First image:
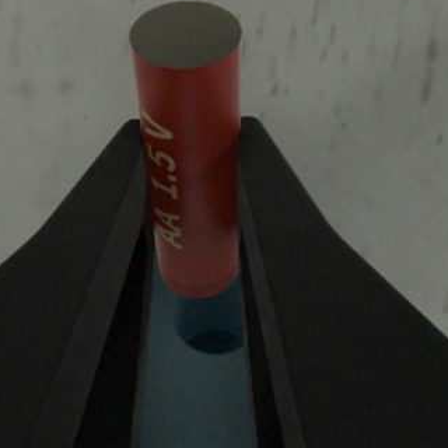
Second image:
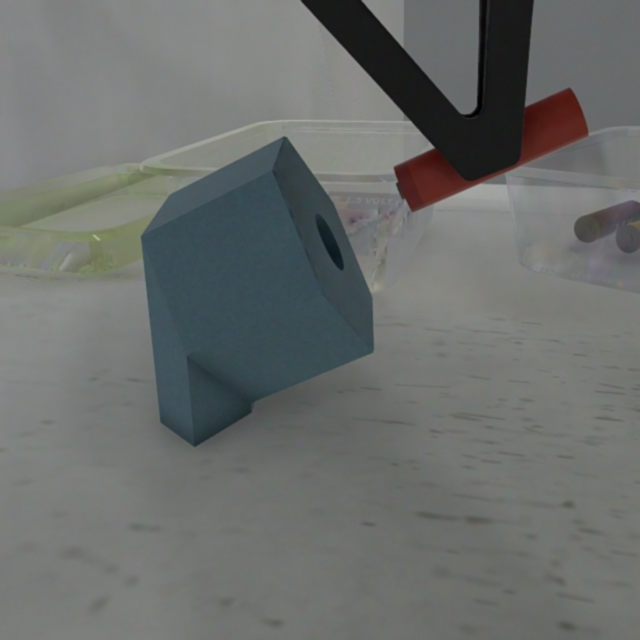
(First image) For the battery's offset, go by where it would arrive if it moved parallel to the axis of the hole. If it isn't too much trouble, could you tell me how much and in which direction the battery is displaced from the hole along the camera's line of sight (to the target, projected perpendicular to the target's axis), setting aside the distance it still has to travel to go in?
4.1 mm toward the camera
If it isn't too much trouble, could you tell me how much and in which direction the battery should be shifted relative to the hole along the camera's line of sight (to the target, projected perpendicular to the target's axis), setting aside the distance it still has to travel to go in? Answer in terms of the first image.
4.1 mm away from the camera
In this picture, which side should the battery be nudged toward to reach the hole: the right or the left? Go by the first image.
It should be nudged toward the right.
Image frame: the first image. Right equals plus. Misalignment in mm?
-2.7 mm
